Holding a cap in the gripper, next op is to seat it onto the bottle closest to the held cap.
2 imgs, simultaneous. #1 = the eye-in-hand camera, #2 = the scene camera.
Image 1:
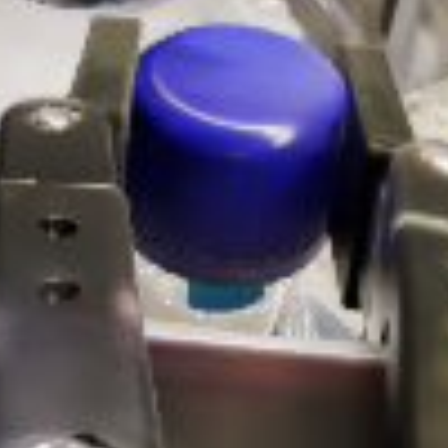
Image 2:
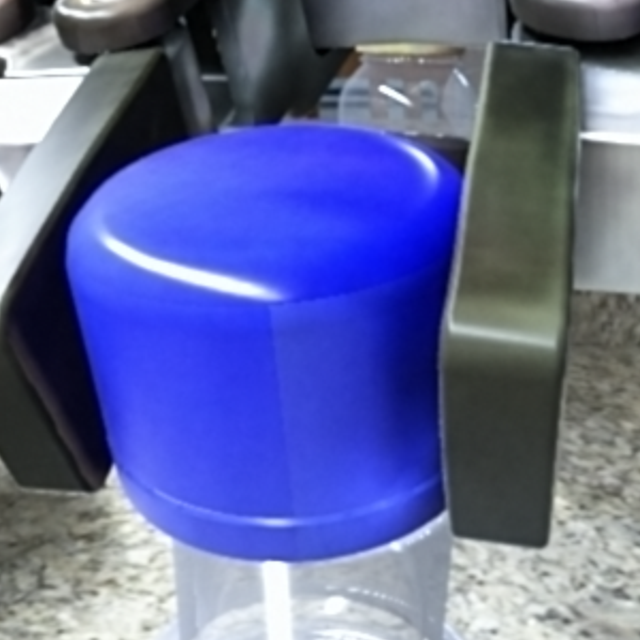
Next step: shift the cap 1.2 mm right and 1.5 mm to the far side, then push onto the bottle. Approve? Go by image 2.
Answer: Not yet. Swing the cap's top 4° right and 15° to the far side, pivoting on its bottom. Then make that move, and guide it straight on.
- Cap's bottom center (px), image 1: (224, 209)
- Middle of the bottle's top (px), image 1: (215, 242)
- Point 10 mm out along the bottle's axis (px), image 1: (220, 203)
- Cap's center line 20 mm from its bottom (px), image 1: (236, 93)
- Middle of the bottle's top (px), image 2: (312, 493)
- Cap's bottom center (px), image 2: (298, 437)
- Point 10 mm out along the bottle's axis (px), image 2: (312, 387)
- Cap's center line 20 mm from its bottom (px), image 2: (273, 224)
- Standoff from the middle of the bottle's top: 6.0 mm
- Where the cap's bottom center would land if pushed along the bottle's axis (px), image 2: (298, 500)
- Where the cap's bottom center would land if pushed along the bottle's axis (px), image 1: (221, 232)
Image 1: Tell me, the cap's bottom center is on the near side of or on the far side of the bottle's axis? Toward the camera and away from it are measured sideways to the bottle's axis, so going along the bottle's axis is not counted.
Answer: Far side
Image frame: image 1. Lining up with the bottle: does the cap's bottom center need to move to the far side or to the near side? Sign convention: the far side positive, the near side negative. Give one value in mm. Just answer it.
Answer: -1.8
